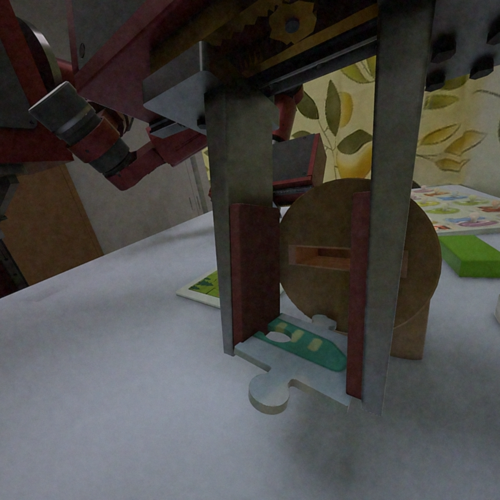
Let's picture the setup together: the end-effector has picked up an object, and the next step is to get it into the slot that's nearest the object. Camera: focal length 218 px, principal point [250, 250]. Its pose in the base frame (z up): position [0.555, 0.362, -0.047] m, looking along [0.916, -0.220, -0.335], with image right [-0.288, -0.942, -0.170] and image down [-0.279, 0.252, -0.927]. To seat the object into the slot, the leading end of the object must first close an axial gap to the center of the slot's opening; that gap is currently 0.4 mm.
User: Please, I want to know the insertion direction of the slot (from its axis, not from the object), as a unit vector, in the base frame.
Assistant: [0.55, -0.79, -0.26]

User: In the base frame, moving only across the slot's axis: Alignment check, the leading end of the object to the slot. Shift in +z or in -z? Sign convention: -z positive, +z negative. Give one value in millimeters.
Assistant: -22

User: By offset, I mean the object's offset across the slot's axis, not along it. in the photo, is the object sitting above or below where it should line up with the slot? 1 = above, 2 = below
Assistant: 2

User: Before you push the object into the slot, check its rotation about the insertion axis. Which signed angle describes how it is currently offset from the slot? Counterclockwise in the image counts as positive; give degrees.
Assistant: -7°

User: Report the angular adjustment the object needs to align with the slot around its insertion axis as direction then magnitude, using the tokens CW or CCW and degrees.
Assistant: CCW 7

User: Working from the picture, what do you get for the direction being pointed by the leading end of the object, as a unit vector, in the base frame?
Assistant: [0.62, -0.73, -0.29]

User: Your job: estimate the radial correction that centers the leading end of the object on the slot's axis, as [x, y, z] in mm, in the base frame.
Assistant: [1.0, -6.6, 22.3]

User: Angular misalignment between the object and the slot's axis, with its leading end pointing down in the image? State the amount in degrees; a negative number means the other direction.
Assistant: 2

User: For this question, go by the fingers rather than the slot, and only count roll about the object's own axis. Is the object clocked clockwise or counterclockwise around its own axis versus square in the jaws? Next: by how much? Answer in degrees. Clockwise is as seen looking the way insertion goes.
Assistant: clockwise, 7 degrees
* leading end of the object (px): [327, 318]
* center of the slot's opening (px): [338, 258]
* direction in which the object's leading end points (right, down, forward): [0.56, -0.08, 0.82]
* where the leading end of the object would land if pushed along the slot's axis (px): [327, 318]
